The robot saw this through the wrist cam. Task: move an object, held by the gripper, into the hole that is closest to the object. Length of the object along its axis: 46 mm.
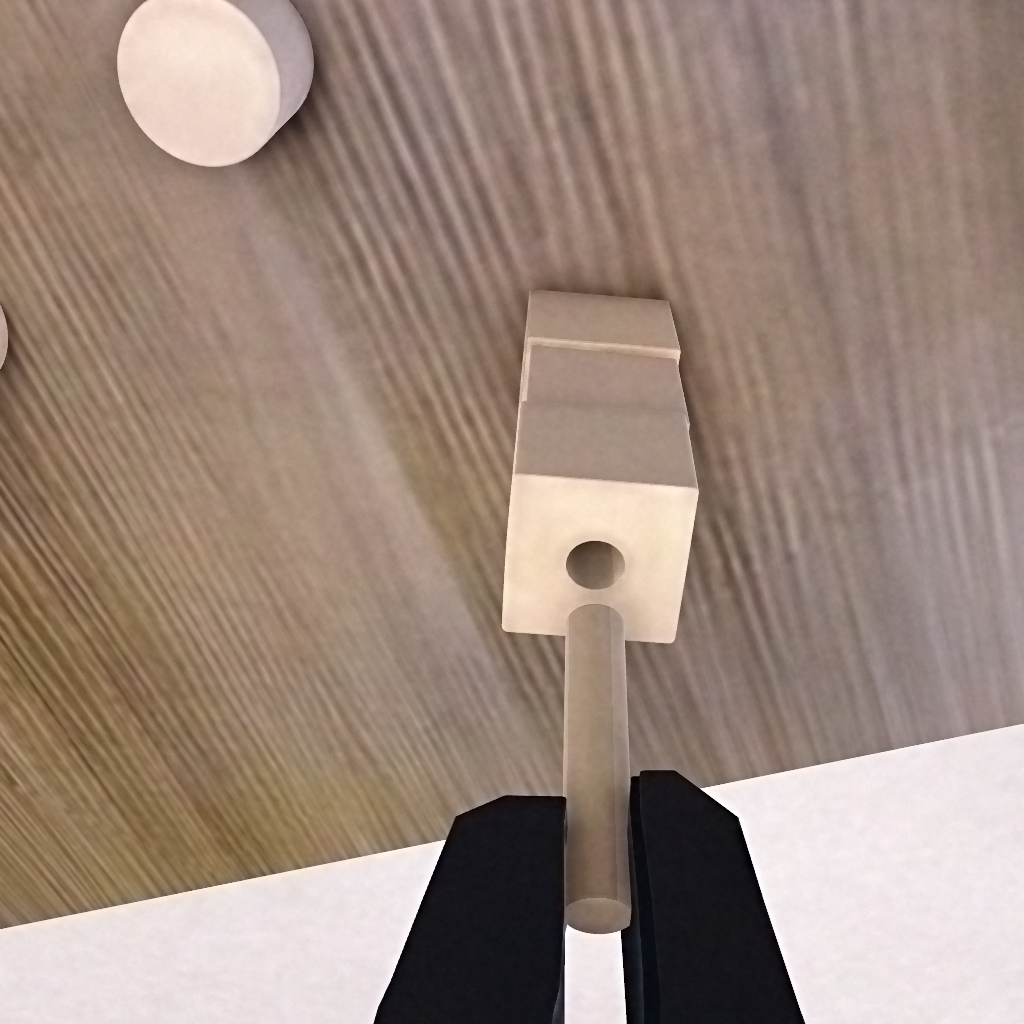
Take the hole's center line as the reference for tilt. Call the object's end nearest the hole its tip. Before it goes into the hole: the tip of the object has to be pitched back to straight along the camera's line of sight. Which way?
Away from the lens
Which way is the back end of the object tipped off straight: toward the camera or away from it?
The back end is tipped away from the camera.
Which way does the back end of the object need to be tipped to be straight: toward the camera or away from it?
The back end needs to be tipped toward the camera.
